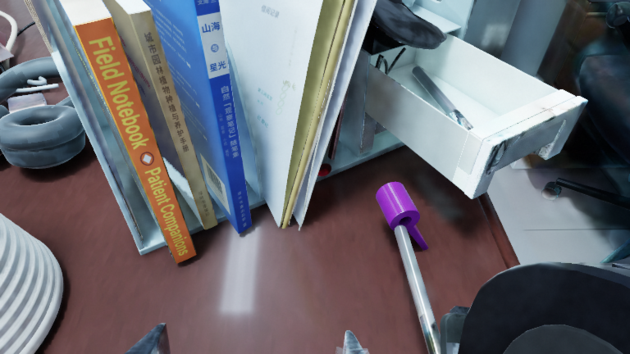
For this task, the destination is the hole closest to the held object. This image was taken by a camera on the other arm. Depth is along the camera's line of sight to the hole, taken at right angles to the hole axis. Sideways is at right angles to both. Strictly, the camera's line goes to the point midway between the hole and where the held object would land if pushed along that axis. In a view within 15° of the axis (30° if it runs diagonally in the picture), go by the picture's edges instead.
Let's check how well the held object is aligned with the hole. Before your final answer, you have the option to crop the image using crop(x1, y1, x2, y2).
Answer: crop(360, 200, 460, 300)
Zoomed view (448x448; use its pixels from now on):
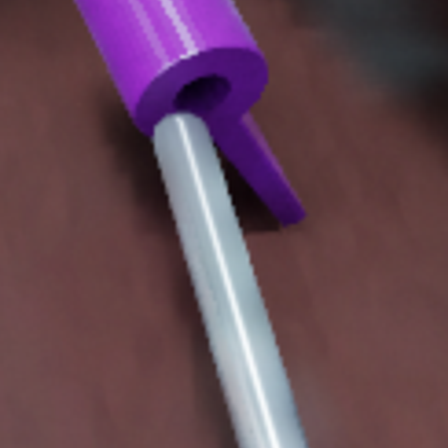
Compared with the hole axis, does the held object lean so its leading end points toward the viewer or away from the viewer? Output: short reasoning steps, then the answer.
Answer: If it were straight, the held object would be seen about 56° from end-on
It's seen about 46° from end-on
Its tail end leans 56 - 46 = 10° toward the viewer, so its leading end points away from the viewer
Answer: away
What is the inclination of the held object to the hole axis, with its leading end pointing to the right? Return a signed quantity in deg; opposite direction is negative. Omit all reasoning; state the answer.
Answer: 8
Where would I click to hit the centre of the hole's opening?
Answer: (201, 95)
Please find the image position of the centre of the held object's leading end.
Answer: (177, 125)
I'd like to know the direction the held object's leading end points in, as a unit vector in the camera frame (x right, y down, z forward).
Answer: [-0.05, -0.60, 0.80]
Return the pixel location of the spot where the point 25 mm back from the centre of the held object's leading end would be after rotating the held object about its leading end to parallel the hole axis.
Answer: (234, 235)
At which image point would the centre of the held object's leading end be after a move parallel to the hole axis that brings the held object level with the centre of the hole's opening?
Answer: (168, 107)
